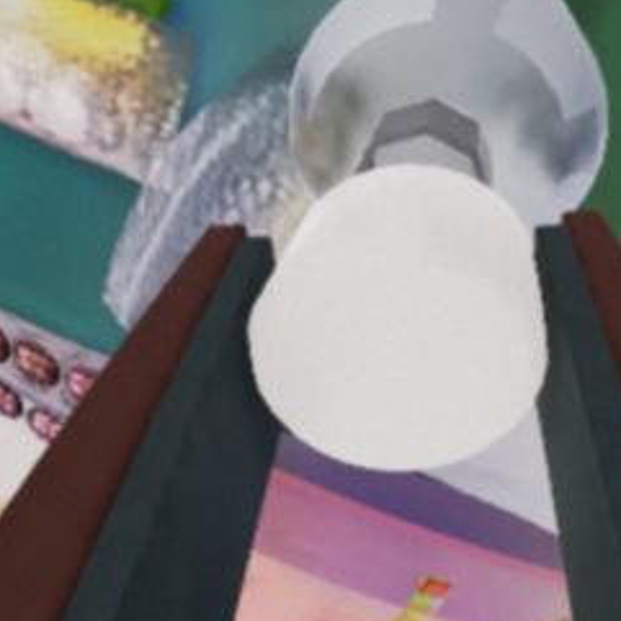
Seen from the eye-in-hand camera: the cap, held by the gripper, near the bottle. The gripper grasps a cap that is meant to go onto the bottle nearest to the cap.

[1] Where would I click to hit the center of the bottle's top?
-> (421, 194)
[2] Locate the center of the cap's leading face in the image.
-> (412, 278)
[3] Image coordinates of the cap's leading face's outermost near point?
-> (436, 165)
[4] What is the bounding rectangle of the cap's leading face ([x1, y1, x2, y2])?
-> [289, 164, 535, 373]
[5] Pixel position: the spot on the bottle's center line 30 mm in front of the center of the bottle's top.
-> (399, 292)
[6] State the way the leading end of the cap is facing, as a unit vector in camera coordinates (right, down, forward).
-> [0.04, -0.37, 0.93]
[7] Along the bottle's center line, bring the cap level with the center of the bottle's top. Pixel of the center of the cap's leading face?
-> (434, 164)
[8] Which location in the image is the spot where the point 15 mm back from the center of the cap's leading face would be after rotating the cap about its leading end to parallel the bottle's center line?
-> (396, 358)
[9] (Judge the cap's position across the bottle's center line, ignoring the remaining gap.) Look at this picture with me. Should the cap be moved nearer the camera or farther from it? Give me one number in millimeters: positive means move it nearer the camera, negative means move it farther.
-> -6 mm
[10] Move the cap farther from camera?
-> Yes
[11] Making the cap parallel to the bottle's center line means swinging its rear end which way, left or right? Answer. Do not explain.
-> left
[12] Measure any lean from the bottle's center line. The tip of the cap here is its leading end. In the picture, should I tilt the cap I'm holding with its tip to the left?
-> No
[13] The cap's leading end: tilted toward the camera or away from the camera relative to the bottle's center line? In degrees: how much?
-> 0°
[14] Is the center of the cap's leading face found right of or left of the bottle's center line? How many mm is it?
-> right, 1 mm
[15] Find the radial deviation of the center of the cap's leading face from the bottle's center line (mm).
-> 6 mm
